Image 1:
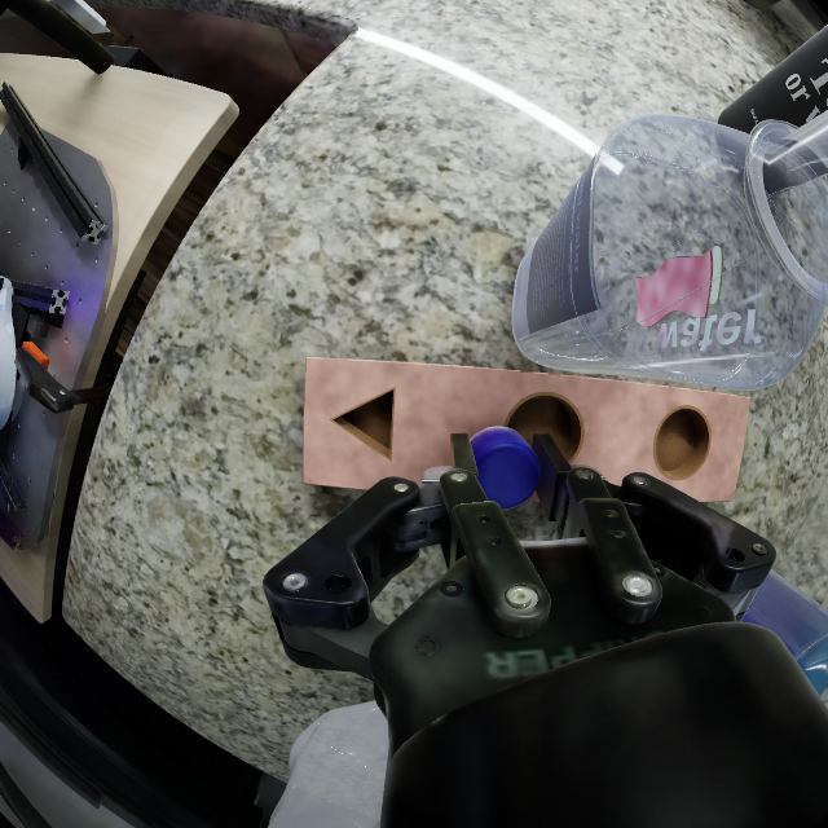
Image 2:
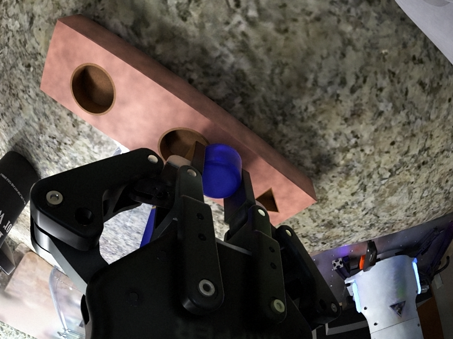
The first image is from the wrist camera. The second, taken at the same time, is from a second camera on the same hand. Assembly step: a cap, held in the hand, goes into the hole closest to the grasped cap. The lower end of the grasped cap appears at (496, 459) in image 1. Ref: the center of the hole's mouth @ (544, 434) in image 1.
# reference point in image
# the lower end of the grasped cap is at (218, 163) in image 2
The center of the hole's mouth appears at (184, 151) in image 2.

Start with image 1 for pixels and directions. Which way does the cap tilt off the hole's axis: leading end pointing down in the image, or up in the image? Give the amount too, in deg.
7 degrees up

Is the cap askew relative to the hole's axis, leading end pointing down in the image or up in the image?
up

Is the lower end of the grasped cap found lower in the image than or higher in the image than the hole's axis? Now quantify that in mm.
10.2 mm lower

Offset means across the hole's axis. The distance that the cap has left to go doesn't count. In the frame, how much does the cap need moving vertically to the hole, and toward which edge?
10.2 mm, toward the top edge
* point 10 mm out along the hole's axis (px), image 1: (550, 439)
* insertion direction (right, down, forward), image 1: [0.06, -0.13, 0.99]
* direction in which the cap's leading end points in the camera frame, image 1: [0.01, -0.25, 0.97]
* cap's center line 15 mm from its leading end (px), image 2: (217, 175)
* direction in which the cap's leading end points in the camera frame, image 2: [0.05, -0.56, 0.83]
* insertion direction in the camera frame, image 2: [0.08, -0.66, 0.75]
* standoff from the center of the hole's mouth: 4.6 mm
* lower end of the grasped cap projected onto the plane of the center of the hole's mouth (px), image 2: (219, 158)
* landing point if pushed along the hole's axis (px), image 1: (494, 456)
